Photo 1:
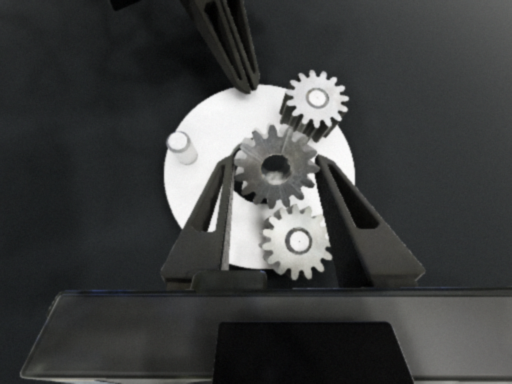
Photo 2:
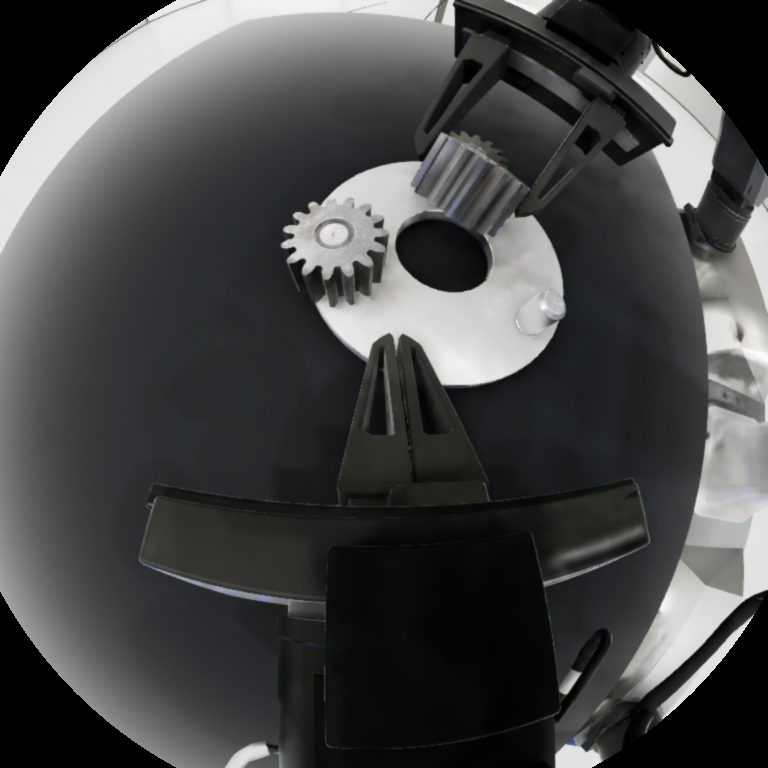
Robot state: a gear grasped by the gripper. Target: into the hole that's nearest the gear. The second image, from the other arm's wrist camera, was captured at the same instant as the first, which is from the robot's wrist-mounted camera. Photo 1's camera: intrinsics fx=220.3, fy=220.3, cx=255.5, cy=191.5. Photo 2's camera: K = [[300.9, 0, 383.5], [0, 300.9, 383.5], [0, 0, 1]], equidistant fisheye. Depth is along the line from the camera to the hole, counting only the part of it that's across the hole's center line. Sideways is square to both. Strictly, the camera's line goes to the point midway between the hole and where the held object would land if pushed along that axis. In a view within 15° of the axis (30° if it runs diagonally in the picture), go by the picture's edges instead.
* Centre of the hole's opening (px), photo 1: (262, 168)
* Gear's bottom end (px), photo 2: (454, 206)
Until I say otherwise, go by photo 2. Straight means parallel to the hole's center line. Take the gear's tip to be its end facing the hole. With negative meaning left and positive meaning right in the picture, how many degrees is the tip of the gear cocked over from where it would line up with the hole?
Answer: -10.2°
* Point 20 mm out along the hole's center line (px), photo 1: (264, 159)
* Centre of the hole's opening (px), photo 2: (445, 247)
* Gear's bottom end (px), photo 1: (272, 159)
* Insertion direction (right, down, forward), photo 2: [-0.07, 0.16, 0.98]
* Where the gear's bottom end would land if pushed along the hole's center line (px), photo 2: (440, 240)
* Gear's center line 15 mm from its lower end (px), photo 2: (473, 179)
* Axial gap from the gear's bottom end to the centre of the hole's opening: 26 mm
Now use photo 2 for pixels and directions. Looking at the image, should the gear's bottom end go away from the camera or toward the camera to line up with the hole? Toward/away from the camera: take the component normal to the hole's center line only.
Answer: Toward
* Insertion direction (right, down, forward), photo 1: [-0.06, 0.20, 0.98]
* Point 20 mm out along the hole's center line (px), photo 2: (456, 222)
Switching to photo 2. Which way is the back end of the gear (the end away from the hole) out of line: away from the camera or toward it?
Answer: Away from the camera
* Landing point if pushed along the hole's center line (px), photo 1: (267, 171)
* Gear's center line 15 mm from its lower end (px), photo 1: (274, 164)
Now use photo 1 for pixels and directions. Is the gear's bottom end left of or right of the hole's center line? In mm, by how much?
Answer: 5 mm right
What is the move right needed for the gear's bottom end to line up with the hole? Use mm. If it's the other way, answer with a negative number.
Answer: -5
